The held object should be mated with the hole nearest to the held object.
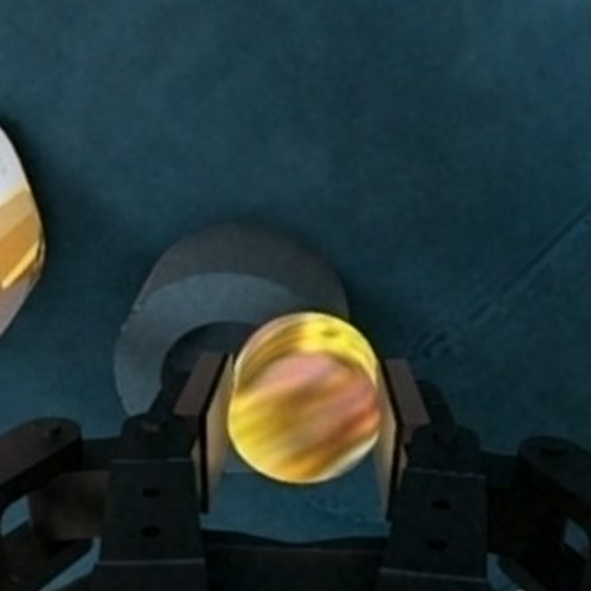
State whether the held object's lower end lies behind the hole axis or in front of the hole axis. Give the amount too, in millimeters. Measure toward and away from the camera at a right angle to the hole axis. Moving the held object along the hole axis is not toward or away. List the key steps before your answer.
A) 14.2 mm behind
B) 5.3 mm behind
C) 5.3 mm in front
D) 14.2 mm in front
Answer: Leading end at (305, 376), hole at (230, 383)
Gap along the axis ≈ 13.1 mm
Pushed straight in, it lands at (306, 348)
Its miss has a component of 44.5 px toward the viewer
Scale that way ≈ 3.13 px/mm
Offset = 44.5 / 3.13 = 14.2 mm
So: D
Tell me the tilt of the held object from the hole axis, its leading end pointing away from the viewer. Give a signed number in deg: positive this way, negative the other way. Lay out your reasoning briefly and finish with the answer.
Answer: Leading end at (305, 376)
20 mm back along its center line: (302, 419)
If it were straight, that would be at (303, 426)
The difference has a component of 6.6 px toward the viewer
At about 3.6 px/mm, that's 6.6 / 3.6 = 1.8 mm
Its rear end leans asin(1.8 / 20) = 5° that way, so its leading end points away from the viewer
So: 5
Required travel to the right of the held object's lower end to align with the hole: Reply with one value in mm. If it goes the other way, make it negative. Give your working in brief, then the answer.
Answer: Leading end at (305, 376), hole at (230, 383)
Gap along the axis ≈ 13.1 mm
Pushed straight in, it lands at (306, 348)
Its miss has a component of 70.7 px to the right
Scale that way ≈ 3.76 px/mm
Offset = 70.7 / 3.76 = 18.8 mm
So: -18.8
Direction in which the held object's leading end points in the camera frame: [0.07, -0.29, 0.96]
